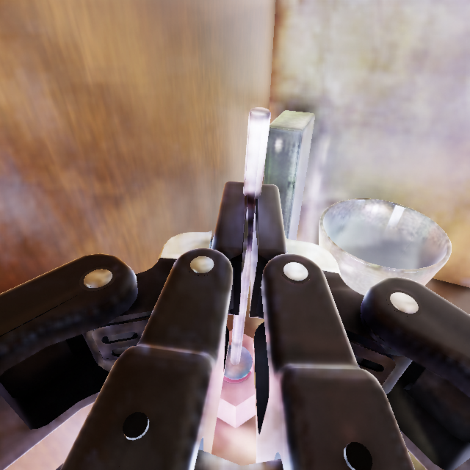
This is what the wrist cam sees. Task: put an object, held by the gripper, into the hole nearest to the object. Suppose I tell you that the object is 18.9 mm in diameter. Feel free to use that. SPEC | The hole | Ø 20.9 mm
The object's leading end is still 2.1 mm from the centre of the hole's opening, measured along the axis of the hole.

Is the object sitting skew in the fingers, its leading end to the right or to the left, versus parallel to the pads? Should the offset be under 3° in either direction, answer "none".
none
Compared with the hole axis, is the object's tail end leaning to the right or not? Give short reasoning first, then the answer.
Leading end at (234, 362)
50 mm back along its center line: (239, 311)
If it were straight, that would be at (234, 302)
The difference has a component of 5.6 px to the right
At about 2.27 px/mm, that's 5.6 / 2.27 = 2.5 mm
Its tail end leans asin(2.5 / 50) = 3° that way, so its leading end points to the left
=> Yes
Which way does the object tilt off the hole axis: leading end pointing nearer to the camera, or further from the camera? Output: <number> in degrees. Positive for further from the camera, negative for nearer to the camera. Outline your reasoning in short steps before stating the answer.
If it were straight, the object would be seen about 29° from end-on
It's seen about 24° from end-on
Its tail end leans 29 - 24 = 5° nearer to the camera, so its leading end points further from the camera
=> 5
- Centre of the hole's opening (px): (234, 363)
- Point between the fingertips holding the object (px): (249, 209)
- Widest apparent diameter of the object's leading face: 35 px
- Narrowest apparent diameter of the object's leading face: 34 px
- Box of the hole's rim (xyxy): [215, 346, 253, 382]
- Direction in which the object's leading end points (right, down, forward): [-0.04, 0.73, 0.68]
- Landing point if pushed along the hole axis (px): (234, 364)
